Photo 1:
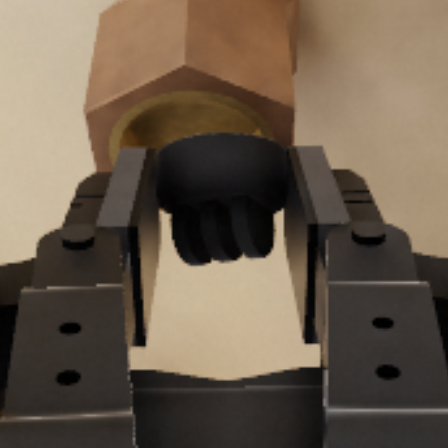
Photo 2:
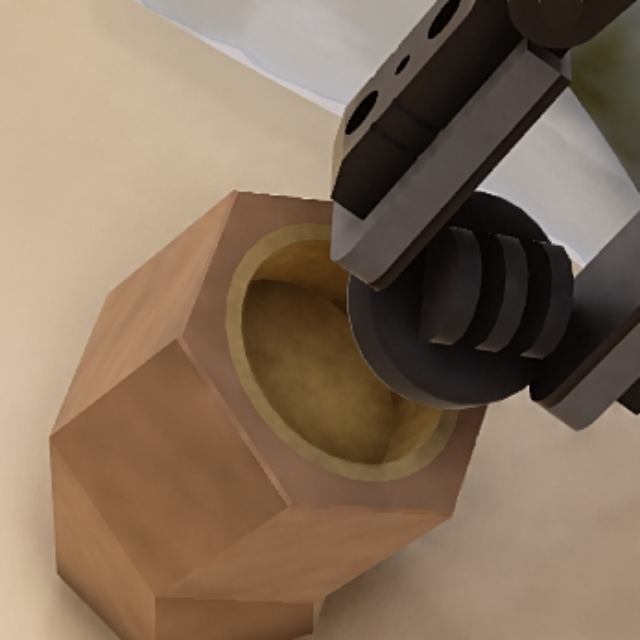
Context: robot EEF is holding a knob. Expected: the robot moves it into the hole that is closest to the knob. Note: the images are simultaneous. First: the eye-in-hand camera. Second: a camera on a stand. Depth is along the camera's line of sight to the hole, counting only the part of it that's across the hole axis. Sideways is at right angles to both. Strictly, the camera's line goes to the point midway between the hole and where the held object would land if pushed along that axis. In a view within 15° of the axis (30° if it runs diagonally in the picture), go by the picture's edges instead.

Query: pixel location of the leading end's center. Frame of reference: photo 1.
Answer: (222, 158)

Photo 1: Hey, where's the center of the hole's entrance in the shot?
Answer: (192, 152)

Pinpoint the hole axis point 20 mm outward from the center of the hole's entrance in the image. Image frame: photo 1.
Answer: (190, 227)

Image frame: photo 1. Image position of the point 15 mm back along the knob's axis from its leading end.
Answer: (223, 231)

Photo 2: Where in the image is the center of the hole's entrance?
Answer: (345, 350)

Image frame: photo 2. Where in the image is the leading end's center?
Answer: (442, 303)

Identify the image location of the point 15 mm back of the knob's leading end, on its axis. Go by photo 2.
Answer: (495, 291)

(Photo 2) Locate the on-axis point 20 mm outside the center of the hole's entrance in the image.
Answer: (434, 286)

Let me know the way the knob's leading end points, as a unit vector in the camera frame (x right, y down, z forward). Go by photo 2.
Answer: [-0.36, 0.07, 0.93]

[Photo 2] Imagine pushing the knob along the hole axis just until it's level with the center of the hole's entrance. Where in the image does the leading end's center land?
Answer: (402, 332)

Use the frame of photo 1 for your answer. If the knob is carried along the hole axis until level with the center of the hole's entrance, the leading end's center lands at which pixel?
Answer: (222, 125)

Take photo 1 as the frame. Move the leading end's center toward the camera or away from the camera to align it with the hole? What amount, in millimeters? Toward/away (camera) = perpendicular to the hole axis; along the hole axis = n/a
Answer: 8.0 mm away

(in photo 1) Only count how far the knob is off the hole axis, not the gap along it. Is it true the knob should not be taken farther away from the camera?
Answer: No

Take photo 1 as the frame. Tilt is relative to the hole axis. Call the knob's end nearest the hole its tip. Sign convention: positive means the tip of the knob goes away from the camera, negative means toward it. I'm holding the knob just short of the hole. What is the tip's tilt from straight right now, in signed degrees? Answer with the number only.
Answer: -21.5

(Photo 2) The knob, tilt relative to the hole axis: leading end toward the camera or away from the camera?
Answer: Away

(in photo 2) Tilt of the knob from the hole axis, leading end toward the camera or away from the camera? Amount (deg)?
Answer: 19.4° away

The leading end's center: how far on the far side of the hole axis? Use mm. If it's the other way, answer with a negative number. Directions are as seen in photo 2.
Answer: 9.9

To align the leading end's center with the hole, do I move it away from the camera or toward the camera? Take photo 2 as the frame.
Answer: Toward
